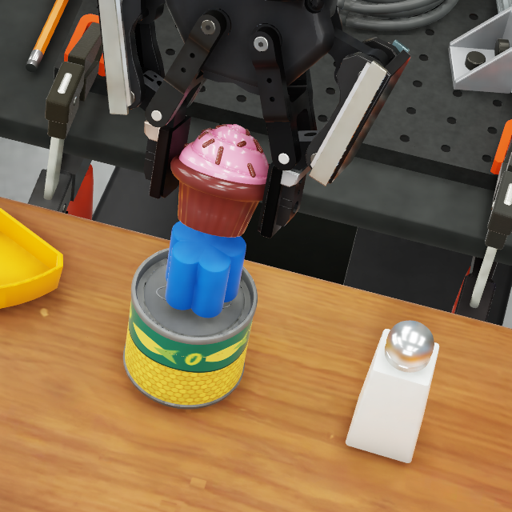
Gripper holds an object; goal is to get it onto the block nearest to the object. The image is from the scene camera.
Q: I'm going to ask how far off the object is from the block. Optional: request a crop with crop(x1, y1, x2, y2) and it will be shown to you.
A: crop(110, 90, 320, 300)
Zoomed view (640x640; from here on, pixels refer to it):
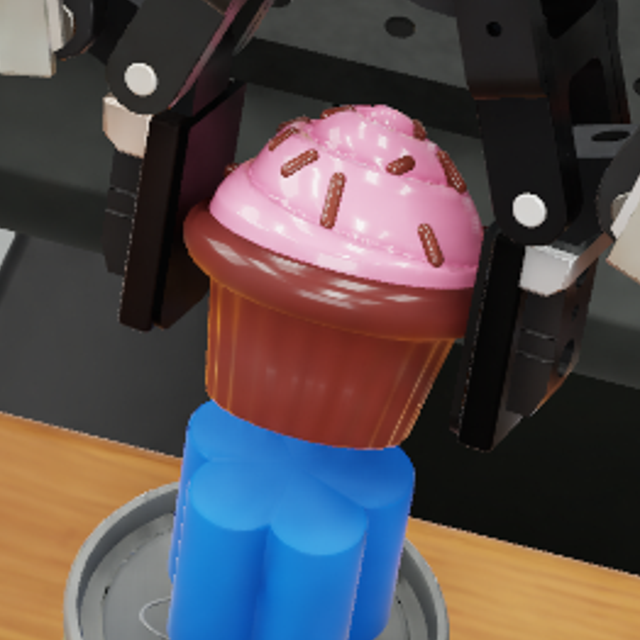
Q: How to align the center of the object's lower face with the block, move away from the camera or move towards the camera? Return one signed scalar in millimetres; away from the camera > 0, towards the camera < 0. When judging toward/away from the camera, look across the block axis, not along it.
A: 0.0
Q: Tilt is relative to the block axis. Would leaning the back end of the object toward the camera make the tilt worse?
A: No
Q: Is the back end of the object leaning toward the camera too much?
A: No
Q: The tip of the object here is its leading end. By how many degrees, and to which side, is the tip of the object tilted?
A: 5° to the left
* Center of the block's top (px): (295, 464)
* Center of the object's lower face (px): (305, 414)
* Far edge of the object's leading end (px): (304, 387)
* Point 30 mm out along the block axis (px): (315, 337)
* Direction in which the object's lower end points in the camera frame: [-0.25, 0.93, 0.26]
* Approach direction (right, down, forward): [-0.13, 0.66, 0.74]
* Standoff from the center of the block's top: 11.8 mm
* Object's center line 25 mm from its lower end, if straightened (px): (322, 307)
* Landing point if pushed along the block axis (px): (297, 464)
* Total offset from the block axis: 0.3 mm
